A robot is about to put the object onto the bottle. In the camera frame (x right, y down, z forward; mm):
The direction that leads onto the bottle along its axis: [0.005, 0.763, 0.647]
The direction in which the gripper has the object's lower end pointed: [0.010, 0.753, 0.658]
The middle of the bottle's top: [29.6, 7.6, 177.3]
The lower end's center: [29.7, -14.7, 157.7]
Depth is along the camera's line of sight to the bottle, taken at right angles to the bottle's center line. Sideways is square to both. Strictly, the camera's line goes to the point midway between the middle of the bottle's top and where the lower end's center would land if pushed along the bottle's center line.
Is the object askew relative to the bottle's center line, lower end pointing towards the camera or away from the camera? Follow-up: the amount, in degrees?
away, 1°
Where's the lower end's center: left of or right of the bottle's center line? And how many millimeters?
right, 0.4 mm
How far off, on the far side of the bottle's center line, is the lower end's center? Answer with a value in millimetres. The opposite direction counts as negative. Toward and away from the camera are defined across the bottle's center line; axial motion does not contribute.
-0.5
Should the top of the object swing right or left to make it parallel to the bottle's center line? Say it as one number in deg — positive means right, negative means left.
0
